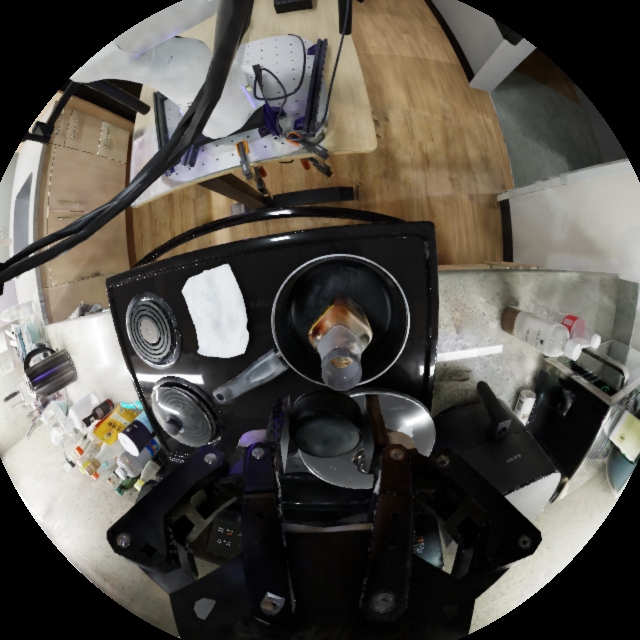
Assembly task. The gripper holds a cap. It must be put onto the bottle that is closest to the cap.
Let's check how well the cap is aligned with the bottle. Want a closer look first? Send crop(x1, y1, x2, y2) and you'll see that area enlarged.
crop(230, 300, 390, 460)
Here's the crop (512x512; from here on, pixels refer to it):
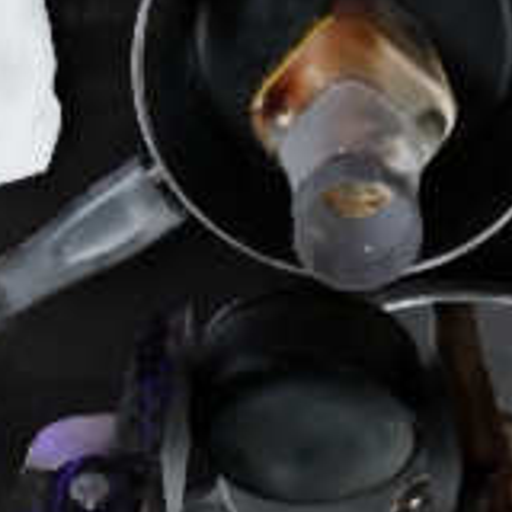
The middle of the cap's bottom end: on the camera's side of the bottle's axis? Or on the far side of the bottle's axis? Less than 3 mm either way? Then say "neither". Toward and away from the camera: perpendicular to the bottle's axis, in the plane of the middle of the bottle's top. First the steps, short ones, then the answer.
Leading end at (311, 364), bottle at (357, 236)
Gap along the axis ≈ 68.3 mm
Pushed straight on, it lands at (324, 202)
Its miss has a component of 32.3 px towards the camera
Scale that way ≈ 3.4 px/mm
Offset = 32.3 / 3.4 = 9.5 mm
Answer: Camera's side
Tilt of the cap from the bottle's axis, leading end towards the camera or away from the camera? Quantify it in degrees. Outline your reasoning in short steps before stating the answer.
If it were straight, the cap would be seen about 38° from end-on
It's seen about 42° from end-on
Its back end leans 42 - 38 = 4° away from the camera, so its leading end points towards the camera
Answer: 4 deg towards
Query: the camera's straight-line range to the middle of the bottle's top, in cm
20.4 cm
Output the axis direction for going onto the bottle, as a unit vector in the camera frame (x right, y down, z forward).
[0.08, -0.26, 0.96]
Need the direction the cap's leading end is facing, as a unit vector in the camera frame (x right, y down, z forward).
[0.05, -0.34, 0.94]
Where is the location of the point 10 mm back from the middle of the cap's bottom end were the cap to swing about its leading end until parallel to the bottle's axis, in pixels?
(308, 399)
